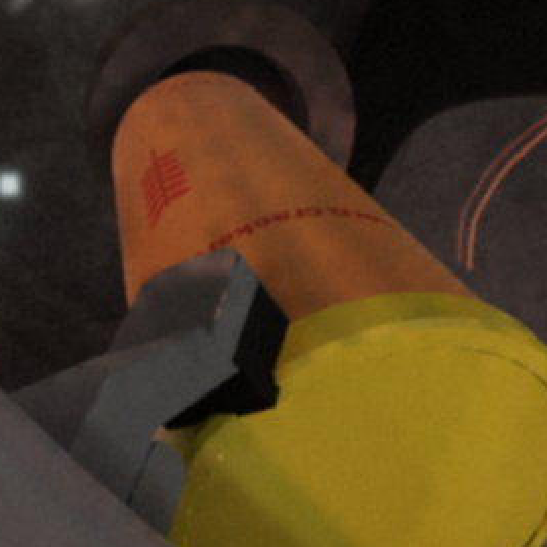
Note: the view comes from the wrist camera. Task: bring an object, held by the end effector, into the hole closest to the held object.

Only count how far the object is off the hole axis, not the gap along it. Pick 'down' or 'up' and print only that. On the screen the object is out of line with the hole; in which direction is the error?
down
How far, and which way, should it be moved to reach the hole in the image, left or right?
14 mm right
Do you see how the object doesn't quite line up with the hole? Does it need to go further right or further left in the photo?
It needs to go further right.
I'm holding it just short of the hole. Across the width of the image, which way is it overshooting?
To the left.
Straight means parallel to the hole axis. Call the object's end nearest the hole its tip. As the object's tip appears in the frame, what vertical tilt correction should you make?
Tip tilted down
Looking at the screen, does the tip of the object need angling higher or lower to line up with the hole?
Lower
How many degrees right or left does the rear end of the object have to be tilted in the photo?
3° right.
